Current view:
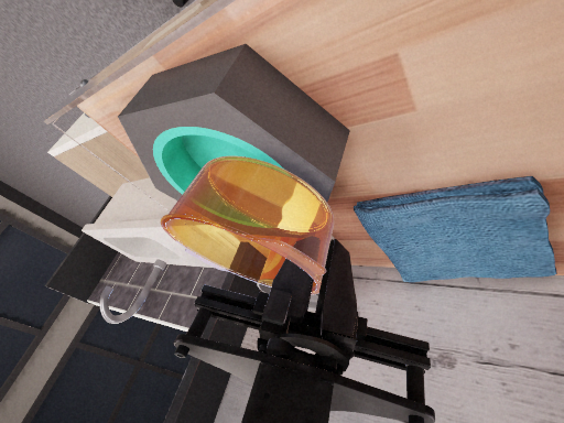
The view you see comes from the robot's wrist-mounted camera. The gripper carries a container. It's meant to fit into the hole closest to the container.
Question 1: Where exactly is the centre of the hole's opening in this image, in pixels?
(227, 186)
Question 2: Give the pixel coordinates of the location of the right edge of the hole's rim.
(290, 214)
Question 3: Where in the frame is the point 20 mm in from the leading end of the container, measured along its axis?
(254, 228)
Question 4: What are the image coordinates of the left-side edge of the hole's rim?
(161, 156)
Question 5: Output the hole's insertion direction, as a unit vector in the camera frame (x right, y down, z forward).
[0.31, -0.82, 0.48]
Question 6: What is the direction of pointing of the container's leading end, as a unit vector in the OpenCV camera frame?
[0.36, -0.84, 0.40]
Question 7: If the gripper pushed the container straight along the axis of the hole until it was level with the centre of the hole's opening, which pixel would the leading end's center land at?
(270, 192)
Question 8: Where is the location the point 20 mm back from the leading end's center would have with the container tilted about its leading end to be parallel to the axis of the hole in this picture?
(256, 228)
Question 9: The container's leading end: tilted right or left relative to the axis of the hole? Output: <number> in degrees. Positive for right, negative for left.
1
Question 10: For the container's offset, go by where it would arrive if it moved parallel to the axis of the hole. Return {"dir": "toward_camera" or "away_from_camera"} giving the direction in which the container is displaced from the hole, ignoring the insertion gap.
{"dir": "toward_camera"}
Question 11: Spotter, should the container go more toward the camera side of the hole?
No
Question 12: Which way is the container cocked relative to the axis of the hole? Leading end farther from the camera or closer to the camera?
closer
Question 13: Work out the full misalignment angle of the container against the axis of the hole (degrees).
5
